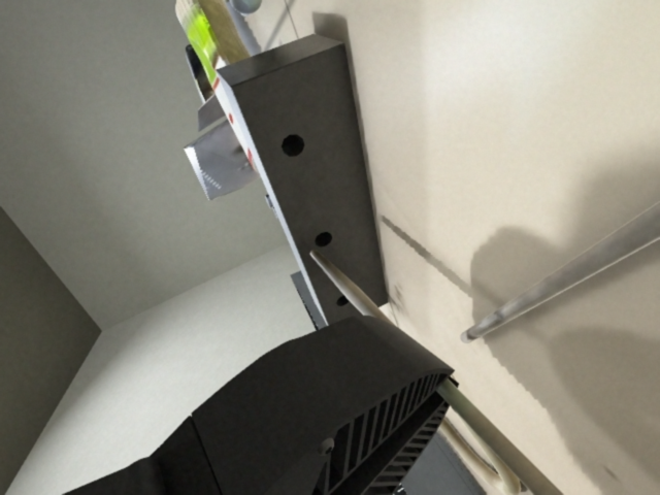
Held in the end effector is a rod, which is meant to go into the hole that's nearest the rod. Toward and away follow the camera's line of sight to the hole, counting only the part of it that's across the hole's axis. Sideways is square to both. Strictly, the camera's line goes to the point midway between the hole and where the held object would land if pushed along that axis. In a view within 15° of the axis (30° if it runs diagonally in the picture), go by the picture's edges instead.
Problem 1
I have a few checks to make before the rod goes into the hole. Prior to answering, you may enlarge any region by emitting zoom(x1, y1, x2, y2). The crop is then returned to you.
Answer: zoom(240, 200, 350, 310)
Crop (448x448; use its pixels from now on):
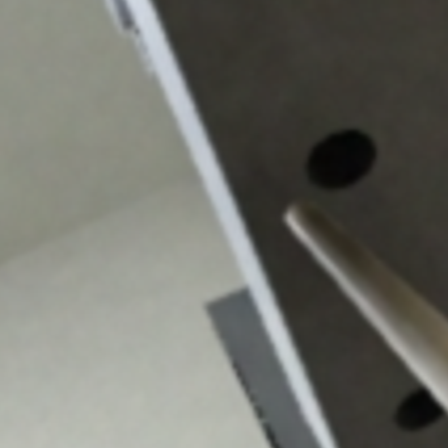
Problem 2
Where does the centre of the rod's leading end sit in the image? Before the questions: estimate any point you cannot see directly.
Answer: (301, 213)
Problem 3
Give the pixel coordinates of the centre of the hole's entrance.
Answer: (341, 160)
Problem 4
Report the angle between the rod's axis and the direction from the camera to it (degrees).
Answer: 39 degrees
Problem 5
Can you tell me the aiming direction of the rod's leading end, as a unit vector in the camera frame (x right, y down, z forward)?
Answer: [-0.47, -0.44, 0.77]
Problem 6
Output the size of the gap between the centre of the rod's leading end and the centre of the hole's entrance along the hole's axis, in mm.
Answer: 3.6 mm
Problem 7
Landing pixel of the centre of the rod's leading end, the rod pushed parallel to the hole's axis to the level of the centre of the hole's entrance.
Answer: (290, 196)
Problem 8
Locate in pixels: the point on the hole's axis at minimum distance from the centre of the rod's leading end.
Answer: (353, 176)
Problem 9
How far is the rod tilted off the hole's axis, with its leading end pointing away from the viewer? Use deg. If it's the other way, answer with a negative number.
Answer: 5
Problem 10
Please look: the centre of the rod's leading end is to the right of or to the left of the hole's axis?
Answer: Left
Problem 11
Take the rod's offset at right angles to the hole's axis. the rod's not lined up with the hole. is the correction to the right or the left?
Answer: to the right
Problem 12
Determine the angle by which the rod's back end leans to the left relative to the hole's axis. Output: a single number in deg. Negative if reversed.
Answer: -7
